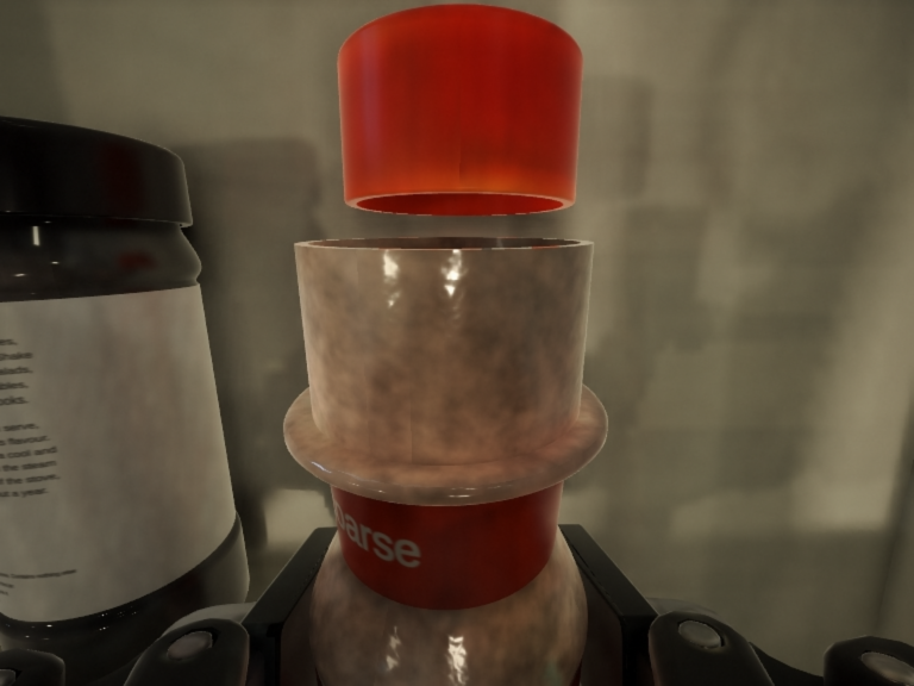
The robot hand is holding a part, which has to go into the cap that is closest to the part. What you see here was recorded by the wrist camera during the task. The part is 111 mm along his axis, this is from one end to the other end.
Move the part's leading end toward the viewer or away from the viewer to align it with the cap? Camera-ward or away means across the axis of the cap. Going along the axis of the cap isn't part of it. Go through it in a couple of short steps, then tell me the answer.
Leading end at [445, 241], cap at [459, 206]
Gap along the axis ≈ 7.0 mm
Pushed straight in, it lands at [445, 185]
Its miss has a component of 20.8 px toward the viewer
Scale that way ≈ 0.78 px/mm
Offset = 20.8 / 0.78 = 26.7 mm
=> Away
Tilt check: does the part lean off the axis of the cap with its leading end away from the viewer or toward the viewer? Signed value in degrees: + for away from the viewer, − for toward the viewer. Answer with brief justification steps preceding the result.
If it were straight, the part would be seen about 89° from end-on
It's seen about 92° from end-on
Its tail end leans 92 - 89 = 3° away from the viewer, so its leading end points toward the viewer
=> -3
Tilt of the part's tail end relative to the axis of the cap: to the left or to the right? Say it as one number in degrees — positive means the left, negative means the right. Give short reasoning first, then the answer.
Leading end at [445, 241]
50 mm back along its center line: [448, 552]
If it were straight, that would be at [446, 566]
The difference has a component of 2.1 px to the right
At about 6.17 px/mm, that's 2.1 / 6.17 = 0.3 mm
Its tail end leans asin(0.3 / 50) = 0° that way
=> 0
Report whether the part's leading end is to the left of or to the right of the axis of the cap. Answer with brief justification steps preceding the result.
Leading end at [445, 241], cap at [459, 206]
Gap along the axis ≈ 7.0 mm
Pushed straight in, it lands at [445, 185]
Its miss has a component of 13.8 px to the left
Scale that way ≈ 6.24 px/mm
Offset = 13.8 / 6.24 = 2.2 mm
=> Left
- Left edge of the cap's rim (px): [357, 206]
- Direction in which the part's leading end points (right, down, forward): [0.00, -0.96, -0.27]
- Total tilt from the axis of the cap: 4°
